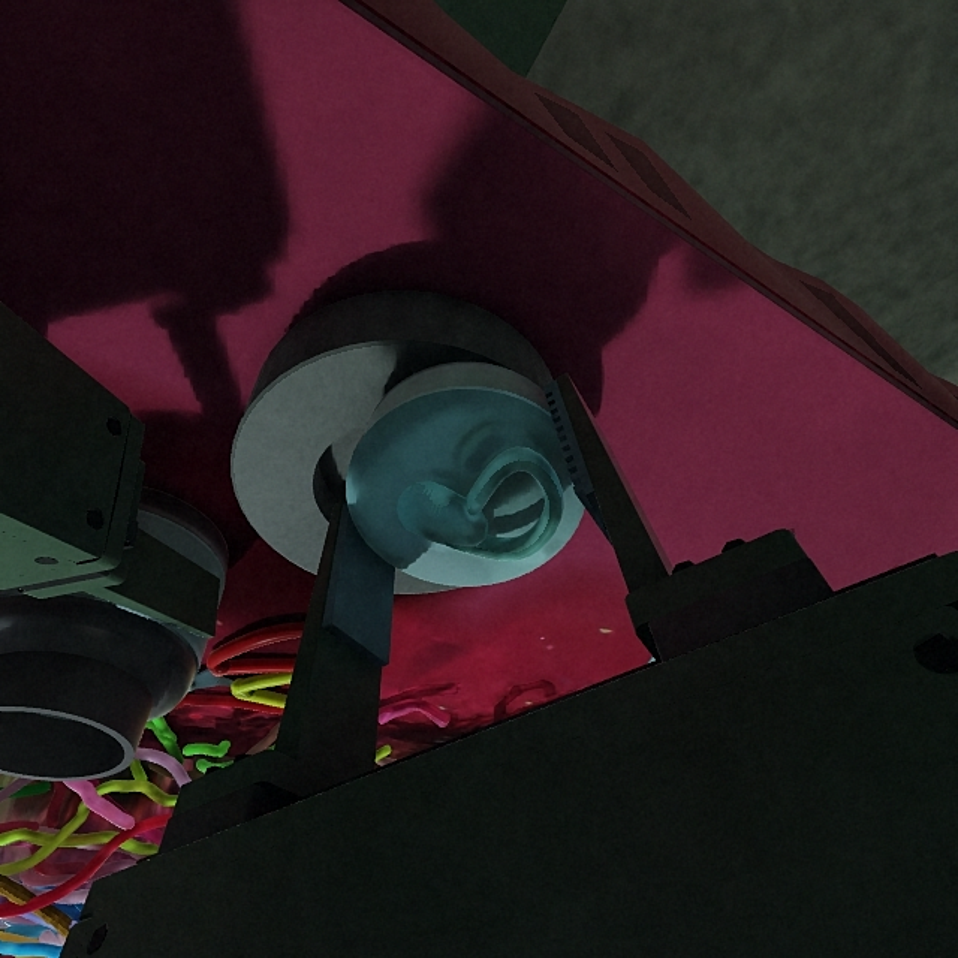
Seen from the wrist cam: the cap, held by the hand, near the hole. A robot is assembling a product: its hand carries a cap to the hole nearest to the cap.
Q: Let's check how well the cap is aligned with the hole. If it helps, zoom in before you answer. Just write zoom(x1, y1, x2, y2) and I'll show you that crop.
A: zoom(120, 100, 700, 680)
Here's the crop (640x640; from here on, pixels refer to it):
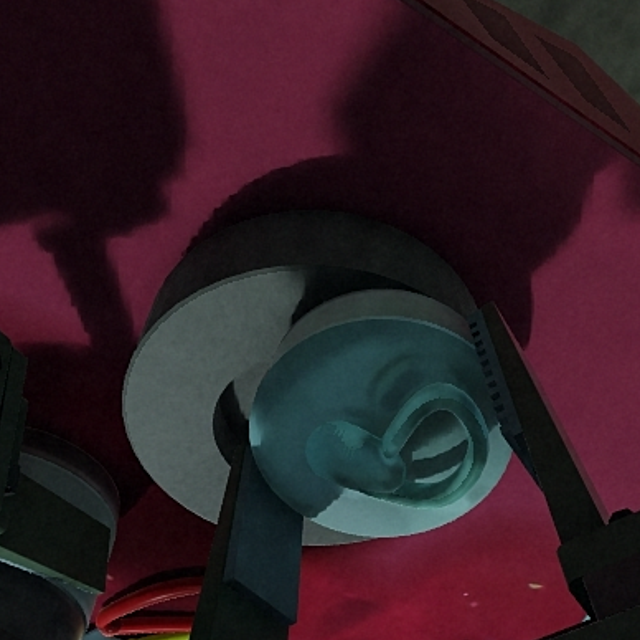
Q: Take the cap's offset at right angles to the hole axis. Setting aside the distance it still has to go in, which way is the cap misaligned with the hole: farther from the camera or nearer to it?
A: Nearer
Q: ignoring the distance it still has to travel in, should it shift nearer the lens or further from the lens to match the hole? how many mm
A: further from the lens, 26.9 mm
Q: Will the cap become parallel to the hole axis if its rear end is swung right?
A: yes
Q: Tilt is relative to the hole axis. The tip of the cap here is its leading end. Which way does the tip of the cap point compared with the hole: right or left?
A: Right
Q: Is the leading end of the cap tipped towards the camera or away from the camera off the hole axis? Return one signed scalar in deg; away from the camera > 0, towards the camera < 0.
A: +8
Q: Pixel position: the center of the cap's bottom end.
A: (382, 394)
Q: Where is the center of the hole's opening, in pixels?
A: (318, 433)
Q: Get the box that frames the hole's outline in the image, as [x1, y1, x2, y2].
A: [212, 350, 420, 500]
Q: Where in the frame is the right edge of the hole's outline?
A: (420, 431)
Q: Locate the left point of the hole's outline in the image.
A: (213, 435)
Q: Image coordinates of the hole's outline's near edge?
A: (312, 349)
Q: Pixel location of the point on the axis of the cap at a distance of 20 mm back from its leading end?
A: (382, 435)
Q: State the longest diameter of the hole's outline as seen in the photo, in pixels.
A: 208
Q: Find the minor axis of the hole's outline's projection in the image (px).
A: 150
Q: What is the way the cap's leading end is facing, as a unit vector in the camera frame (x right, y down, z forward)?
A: [-0.02, -0.56, 0.83]
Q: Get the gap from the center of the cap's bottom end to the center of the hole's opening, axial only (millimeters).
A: 13.2
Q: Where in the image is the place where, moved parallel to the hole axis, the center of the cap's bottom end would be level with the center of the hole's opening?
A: (380, 366)
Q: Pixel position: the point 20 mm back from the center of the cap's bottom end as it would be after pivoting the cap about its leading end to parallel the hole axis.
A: (386, 444)
